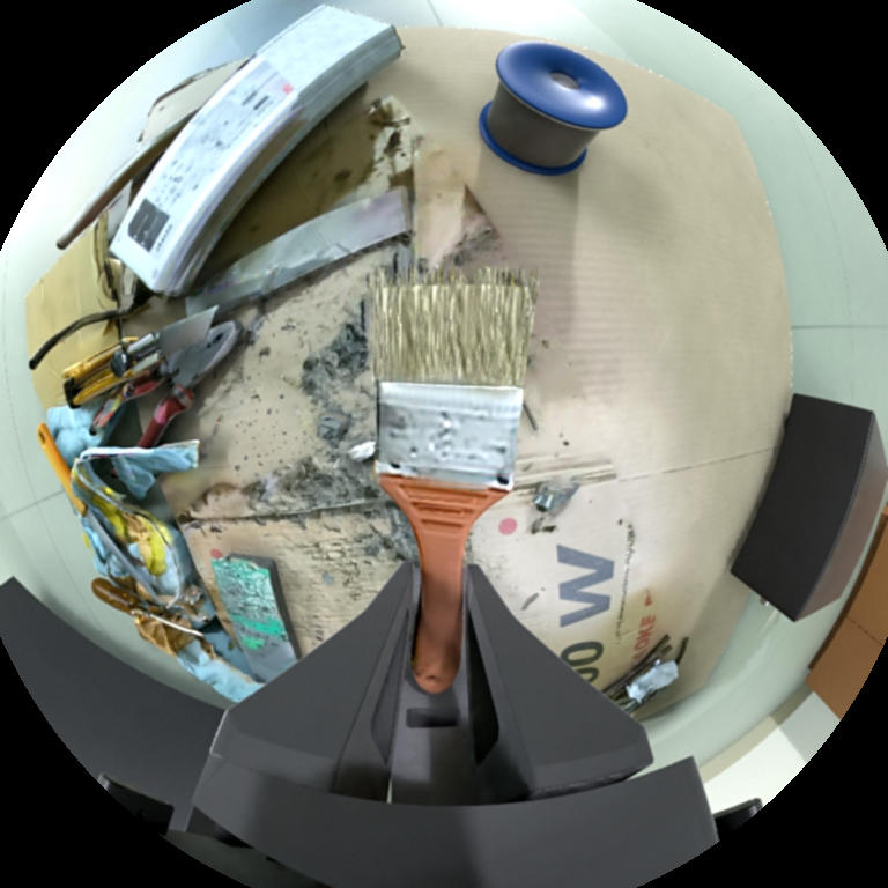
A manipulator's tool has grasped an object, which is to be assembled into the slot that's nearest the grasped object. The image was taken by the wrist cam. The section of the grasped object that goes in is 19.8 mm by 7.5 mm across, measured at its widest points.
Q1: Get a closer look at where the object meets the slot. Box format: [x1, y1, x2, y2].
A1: [330, 560, 530, 760]
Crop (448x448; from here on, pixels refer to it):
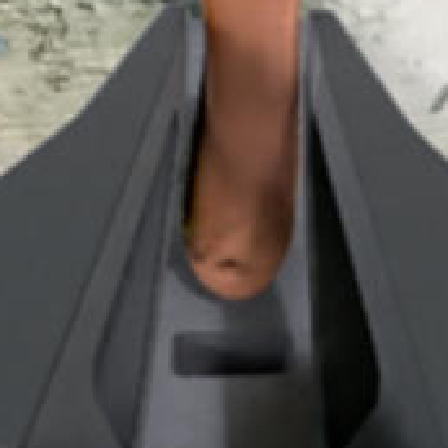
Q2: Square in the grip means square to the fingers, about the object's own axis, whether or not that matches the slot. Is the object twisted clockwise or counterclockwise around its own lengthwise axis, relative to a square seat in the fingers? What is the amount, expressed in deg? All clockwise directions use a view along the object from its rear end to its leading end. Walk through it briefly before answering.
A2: Across its leading end, its midline runs from [216, 285] to [252, 290]
Square in the fingers, that would run from [216, 287] to [252, 288]
So it's rolled about 6° clockwise
So: clockwise, 6°
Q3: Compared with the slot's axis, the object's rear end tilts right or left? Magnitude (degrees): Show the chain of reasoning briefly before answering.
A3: Leading end at [234, 288]
50 mm back along its center line: [242, 108]
If it were straight, that would be at [242, 110]
The difference has a component of 0.1 px left
At about 6.57 px/mm, that's 0.1 / 6.57 = 0.0 mm
Its rear end leans asin(0.0 / 50) = 0° that way
So: 0°
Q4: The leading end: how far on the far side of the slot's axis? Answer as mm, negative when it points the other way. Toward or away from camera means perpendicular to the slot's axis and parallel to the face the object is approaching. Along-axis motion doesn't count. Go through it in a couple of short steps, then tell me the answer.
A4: Leading end at [234, 288], slot at [233, 353]
Gap along the axis ≈ 5.6 mm
Pushed straight in, it lands at [233, 302]
Its miss has a component of 50.7 px away from the camera
Scale that way ≈ 4.06 px/mm
Offset = 50.7 / 4.06 = 12.5 mm
So: 12.5
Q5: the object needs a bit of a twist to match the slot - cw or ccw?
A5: ccw
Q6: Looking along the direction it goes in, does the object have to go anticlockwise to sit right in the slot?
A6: Yes
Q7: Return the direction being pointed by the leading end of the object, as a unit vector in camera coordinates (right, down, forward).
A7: [-0.04, 0.97, 0.24]
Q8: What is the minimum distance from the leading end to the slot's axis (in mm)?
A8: 12.5 mm
